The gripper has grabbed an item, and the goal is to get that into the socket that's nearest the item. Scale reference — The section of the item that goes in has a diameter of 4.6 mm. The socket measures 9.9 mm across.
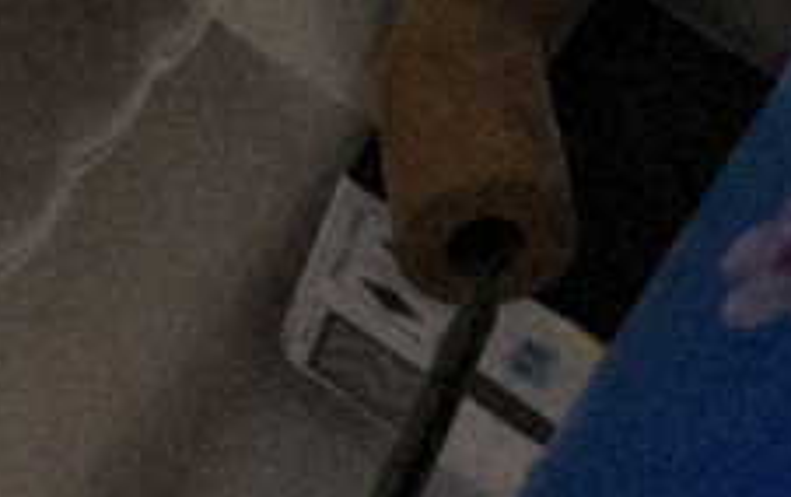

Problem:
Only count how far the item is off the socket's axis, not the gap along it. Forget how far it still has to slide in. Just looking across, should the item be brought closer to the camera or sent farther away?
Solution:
farther away
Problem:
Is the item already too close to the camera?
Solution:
Yes
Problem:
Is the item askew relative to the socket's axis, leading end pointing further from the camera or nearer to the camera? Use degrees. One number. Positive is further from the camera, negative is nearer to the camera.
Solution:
24
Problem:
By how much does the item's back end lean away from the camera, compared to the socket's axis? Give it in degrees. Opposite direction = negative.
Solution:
-24
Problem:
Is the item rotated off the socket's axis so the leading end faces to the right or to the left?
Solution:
right
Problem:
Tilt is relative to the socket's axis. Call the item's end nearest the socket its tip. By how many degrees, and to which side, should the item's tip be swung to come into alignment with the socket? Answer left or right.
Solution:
15 degrees, left
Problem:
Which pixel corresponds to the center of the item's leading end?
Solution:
(502, 255)
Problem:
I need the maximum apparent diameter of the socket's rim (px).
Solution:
84
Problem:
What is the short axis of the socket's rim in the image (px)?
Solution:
58
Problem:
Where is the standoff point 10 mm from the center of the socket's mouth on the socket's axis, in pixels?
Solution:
(496, 308)
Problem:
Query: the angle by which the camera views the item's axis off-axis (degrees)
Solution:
27
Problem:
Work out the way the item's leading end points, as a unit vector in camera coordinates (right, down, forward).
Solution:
[0.32, -0.45, 0.84]
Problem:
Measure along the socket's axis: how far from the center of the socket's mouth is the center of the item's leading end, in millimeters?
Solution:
7.3 mm
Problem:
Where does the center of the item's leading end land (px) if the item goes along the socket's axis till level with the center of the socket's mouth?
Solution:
(495, 211)
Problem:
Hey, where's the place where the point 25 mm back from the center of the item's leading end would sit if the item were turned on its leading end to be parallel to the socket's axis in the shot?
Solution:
(532, 426)
